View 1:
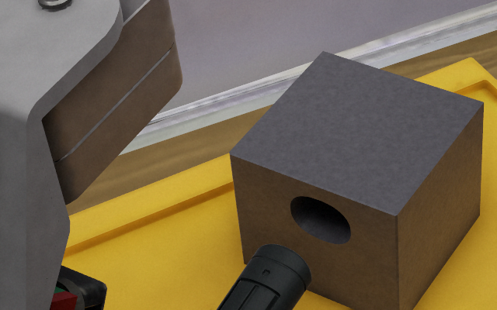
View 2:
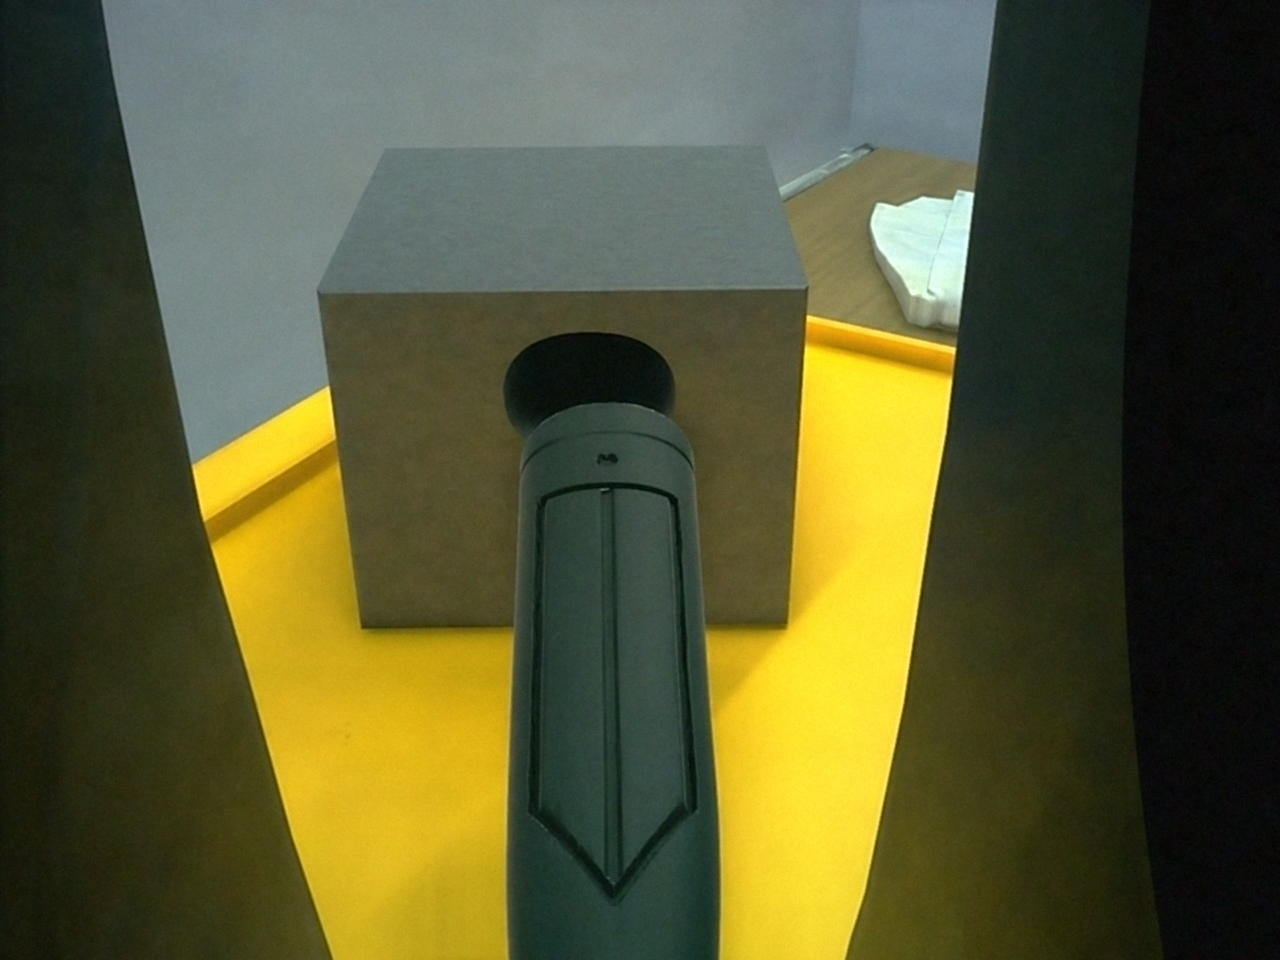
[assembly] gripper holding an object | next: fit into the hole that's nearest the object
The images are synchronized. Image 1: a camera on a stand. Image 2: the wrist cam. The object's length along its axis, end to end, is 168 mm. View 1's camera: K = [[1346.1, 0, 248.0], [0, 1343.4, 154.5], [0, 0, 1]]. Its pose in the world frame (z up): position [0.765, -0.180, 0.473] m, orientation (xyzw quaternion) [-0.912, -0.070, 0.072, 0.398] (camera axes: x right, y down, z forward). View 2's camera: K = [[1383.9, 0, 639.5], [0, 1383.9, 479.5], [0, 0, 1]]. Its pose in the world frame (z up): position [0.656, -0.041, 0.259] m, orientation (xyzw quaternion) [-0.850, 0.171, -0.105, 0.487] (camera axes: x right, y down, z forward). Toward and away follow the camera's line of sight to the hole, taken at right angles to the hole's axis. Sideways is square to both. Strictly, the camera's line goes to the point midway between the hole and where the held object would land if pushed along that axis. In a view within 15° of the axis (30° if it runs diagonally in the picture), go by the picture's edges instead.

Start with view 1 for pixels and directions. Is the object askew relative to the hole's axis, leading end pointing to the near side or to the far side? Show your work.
If it were straight, the object would be seen about 56° from end-on
It's seen about 62° from end-on
Its rear end leans 62 - 56 = 6° to the far side, so its leading end points to the near side
=> Near side
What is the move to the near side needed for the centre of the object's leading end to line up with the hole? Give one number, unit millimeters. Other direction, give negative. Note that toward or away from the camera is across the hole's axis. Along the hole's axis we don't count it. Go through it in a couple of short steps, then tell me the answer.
View 1: leading end at [288, 259], hole at [320, 220]
View 2: leading end at [607, 451], hole at [589, 395]
Let g be the gap along the axis, d the offset away from view 1's camera, and s the offset to the right in view 1
s ≈ 0.2 mm
In view 1 it looks 14.6 mm out along the axis: 0.81 g + 0.59 d = 14.6
In view 2 it looks 6.0 mm out along the axis: 0.45 g + 0.8 d + 0.39 s = 6.0
Solving: g = 21.4 mm, d = -4.6 mm
=> -4.6
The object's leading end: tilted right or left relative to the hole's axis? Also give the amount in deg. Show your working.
Leading end at [288, 259]
10 mm back along its center line: [271, 284]
If it were straight, that would be at [270, 282]
The difference has a component of 2.4 px right
At about 3.49 px/mm, that's 2.4 / 3.49 = 0.7 mm
Its rear end leans asin(0.7 / 10) = 4° that way, so its leading end points left
=> Left, 4°
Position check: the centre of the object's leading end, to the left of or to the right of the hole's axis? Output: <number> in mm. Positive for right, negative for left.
0.2
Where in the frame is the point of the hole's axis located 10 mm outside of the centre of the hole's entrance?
[303, 241]
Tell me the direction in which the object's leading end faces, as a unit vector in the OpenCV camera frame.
[0.52, -0.69, 0.50]
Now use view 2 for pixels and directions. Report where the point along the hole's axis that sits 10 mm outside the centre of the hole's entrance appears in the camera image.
[588, 433]
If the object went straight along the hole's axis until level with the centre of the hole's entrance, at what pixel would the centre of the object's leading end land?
[608, 366]
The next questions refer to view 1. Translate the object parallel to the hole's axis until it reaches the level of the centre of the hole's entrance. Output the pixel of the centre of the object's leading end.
[326, 213]
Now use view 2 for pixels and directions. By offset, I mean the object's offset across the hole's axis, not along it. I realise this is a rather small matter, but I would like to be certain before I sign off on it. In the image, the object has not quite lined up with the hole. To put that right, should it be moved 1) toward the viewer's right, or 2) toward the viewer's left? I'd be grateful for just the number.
2
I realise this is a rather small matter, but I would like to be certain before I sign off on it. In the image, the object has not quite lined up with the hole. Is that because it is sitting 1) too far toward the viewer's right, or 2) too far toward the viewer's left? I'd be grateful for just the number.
1
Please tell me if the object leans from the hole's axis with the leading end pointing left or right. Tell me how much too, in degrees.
Left, 1°
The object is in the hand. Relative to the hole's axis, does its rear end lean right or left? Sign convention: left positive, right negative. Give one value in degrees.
-1
